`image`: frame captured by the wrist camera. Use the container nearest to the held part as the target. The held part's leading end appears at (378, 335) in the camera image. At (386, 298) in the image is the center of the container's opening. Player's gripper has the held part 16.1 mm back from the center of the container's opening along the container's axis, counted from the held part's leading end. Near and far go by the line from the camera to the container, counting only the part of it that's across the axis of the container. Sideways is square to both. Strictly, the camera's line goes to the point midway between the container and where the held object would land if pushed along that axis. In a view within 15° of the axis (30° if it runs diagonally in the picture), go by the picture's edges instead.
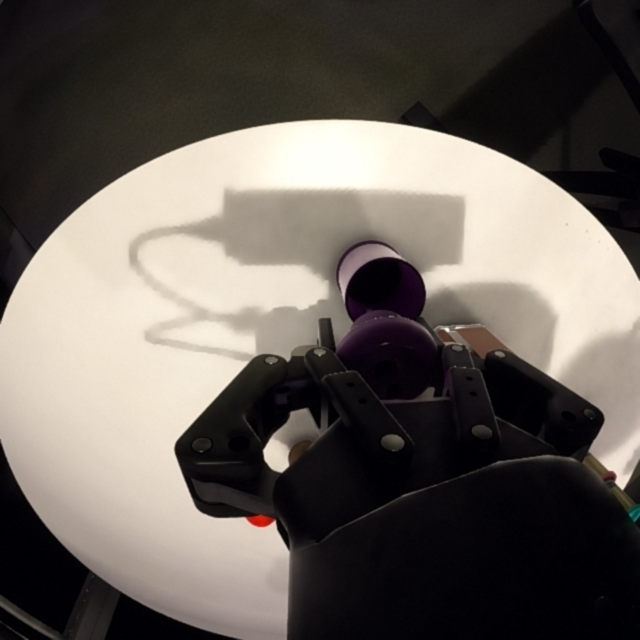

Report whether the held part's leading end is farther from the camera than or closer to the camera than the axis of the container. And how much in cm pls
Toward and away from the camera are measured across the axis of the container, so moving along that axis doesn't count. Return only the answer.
farther, 0.87 cm

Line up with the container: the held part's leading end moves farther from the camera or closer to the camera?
closer

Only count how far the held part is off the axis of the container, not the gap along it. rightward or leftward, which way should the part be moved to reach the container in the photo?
rightward

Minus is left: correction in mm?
12.2 mm

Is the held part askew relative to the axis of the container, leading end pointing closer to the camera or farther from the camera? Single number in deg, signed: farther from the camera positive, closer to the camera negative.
-11

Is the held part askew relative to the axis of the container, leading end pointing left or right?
right

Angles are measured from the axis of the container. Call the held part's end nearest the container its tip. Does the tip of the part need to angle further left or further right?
Further left
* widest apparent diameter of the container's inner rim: 77 px
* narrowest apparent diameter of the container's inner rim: 71 px
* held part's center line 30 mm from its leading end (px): (389, 379)
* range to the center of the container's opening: 17.0 cm
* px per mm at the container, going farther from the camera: 1.8
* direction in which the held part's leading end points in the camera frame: [-0.02, -0.55, 0.83]
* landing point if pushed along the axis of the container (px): (373, 323)
